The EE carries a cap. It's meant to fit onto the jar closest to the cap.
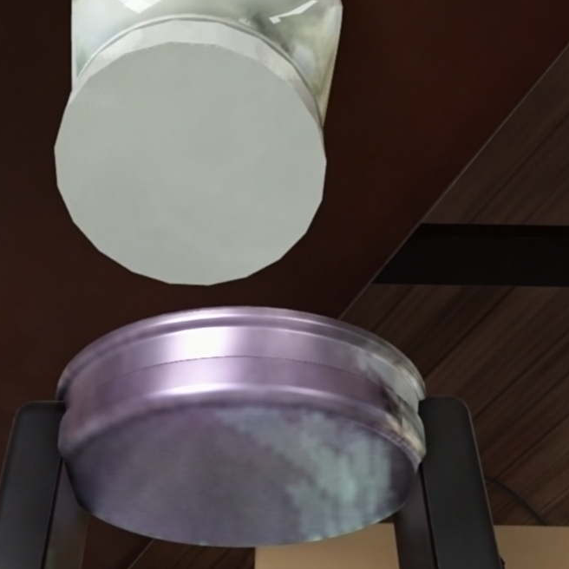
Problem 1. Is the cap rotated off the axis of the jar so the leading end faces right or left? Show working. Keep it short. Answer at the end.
Leading end at [241, 405]
10 mm back along its center line: [242, 480]
If it were straight, that would be at [240, 465]
The difference has a component of 3.2 px right
At about 8.65 px/mm, that's 3.2 / 8.65 = 0.4 mm
Its tail end leans asin(0.4 / 10) = 2° that way, so its leading end points left
So: left

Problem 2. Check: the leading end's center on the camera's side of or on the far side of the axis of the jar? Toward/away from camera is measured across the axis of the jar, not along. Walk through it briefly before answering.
Leading end at [241, 405], jar at [190, 174]
Gap along the axis ≈ 33.4 mm
Pushed straight on, it lands at [244, 256]
Its miss has a component of 77.9 px away from the camera
Scale that way ≈ 5.85 px/mm
Offset = 77.9 / 5.85 = 13.3 mm
So: far side

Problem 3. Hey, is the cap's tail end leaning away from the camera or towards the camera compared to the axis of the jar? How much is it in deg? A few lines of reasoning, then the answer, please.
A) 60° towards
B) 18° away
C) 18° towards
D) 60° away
If it were straight, the cap would be seen about 43° from end-on
It's seen about 61° from end-on
Its tail end leans 61 - 43 = 18° away from the camera, so its leading end points towards the camera
So: B

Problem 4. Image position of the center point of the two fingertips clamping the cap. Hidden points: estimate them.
[241, 433]

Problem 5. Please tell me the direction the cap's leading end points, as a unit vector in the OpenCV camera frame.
[-0.01, -0.83, 0.56]
